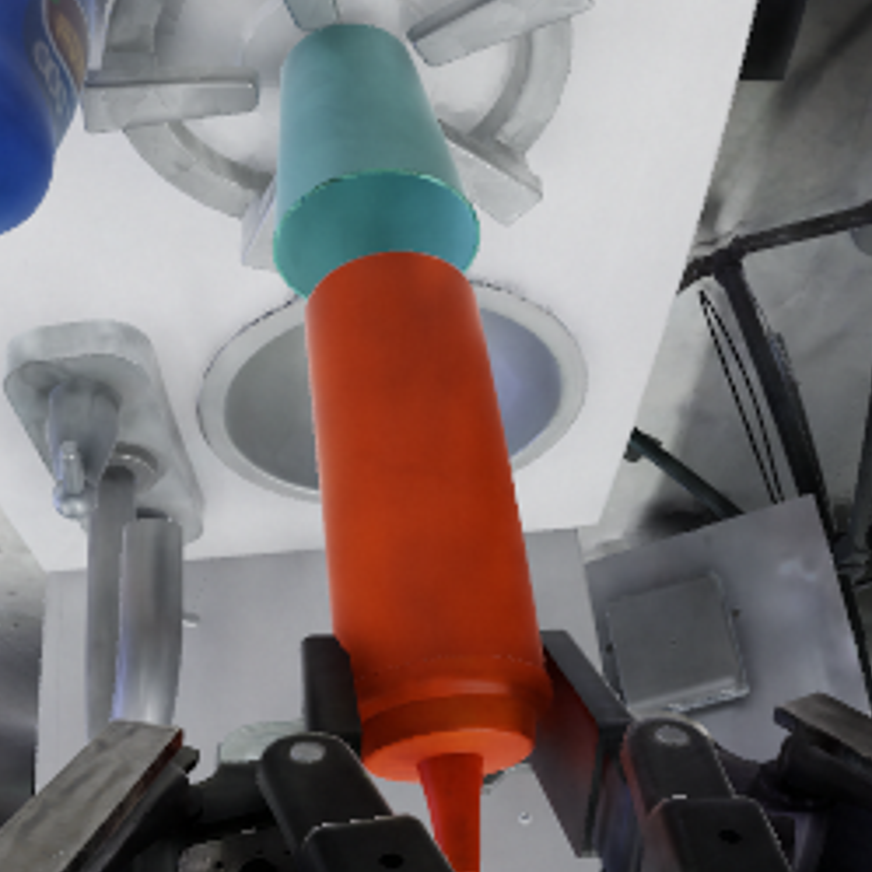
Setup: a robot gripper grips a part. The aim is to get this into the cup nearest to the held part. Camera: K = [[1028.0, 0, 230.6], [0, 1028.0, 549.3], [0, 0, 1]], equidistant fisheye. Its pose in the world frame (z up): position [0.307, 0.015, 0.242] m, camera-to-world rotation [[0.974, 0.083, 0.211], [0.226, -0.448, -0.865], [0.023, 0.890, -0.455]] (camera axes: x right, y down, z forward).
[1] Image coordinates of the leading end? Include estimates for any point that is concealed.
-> (390, 309)
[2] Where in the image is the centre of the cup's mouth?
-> (377, 246)
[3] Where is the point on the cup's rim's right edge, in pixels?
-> (476, 233)
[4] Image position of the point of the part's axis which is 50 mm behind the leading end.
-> (421, 523)
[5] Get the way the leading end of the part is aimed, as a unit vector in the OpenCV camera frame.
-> [-0.02, -0.87, 0.49]
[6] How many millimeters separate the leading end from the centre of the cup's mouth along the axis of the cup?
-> 32 mm
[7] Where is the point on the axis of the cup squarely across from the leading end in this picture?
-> (393, 354)
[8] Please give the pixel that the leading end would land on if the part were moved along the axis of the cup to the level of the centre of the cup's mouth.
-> (373, 201)
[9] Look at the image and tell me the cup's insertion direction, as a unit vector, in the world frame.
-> [0.00, 0.00, -1.00]
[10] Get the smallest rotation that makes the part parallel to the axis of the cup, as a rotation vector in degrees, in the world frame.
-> [2, 1, 0]
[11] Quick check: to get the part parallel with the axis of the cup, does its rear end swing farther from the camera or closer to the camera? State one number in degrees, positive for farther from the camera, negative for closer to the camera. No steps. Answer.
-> 2
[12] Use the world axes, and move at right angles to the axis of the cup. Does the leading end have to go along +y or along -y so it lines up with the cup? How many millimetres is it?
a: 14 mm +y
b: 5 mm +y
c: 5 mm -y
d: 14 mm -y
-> d
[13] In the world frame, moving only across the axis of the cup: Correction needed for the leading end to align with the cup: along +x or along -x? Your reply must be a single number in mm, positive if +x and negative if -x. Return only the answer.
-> 6
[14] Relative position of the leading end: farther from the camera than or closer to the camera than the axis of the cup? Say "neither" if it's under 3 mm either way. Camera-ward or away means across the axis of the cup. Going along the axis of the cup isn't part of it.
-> Closer
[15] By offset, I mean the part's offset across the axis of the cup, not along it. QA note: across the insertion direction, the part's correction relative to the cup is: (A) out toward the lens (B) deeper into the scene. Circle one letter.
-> B
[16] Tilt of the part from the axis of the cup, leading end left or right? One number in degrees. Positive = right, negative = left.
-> 0
